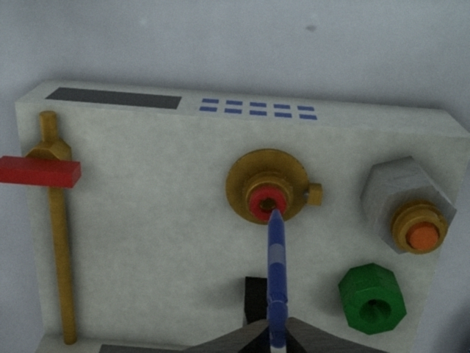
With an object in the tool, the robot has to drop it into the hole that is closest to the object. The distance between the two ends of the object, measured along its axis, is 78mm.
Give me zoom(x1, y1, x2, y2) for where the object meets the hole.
zoom(230, 170, 330, 270)
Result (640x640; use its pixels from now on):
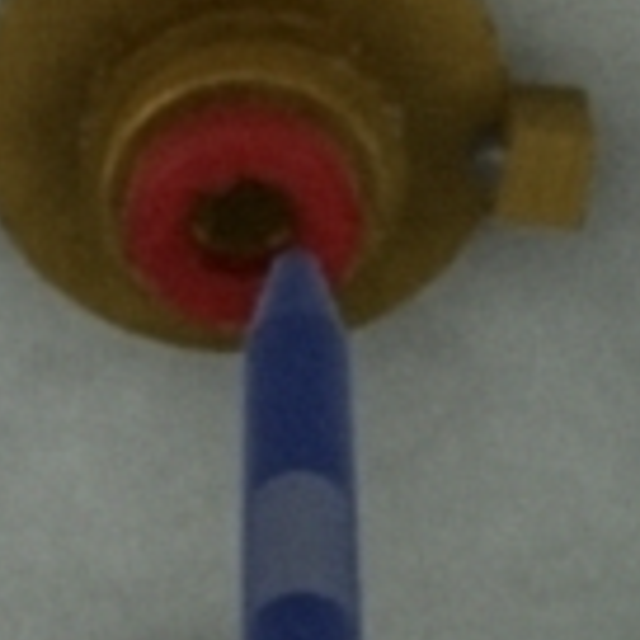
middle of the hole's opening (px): [243, 236]
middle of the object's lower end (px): [295, 268]
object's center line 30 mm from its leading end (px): [300, 530]
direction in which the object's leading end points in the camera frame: [0.06, -0.51, 0.86]
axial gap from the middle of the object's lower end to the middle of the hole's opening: 8.3 mm
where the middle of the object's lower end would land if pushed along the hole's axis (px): [291, 213]
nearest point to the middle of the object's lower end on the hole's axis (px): [245, 291]

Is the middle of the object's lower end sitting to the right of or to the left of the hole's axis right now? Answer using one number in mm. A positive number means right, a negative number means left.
3.8

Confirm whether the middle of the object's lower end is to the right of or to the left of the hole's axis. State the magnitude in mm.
right, 3.8 mm

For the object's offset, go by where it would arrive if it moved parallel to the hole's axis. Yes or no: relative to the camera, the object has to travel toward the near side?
No

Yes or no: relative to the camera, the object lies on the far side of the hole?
No

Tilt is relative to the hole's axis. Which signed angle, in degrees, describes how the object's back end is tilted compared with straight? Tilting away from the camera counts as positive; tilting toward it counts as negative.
+5°

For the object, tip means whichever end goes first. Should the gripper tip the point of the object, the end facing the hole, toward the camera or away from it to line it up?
Away from it
